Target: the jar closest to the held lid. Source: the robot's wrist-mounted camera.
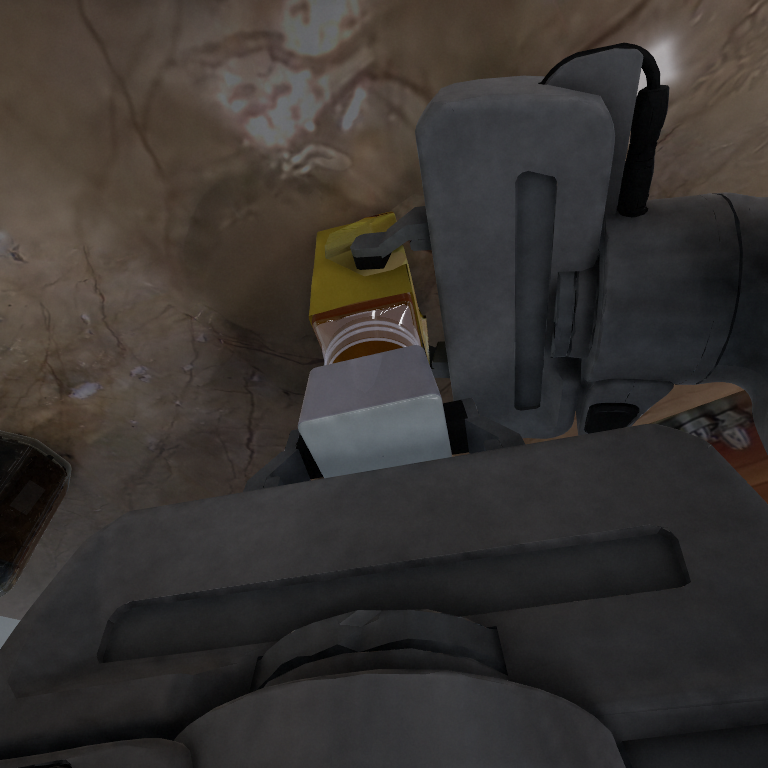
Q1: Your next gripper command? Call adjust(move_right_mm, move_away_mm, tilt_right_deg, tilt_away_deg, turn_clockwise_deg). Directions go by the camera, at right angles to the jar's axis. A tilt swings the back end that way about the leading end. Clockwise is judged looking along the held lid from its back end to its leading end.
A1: adjust(-0.5, 0.5, 0, 3, 0)
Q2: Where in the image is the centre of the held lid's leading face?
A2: [377, 398]
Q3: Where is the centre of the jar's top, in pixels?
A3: [374, 377]
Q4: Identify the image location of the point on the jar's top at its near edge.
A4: [370, 338]
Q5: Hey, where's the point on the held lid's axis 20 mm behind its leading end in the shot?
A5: [380, 429]
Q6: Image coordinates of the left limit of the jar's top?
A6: [326, 382]
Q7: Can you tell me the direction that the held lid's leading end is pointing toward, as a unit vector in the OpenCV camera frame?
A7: [-0.07, -0.64, 0.76]
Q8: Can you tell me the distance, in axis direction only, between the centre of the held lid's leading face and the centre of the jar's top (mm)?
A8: 15.2
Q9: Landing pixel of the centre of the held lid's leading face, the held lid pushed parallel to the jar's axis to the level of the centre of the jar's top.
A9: [375, 376]
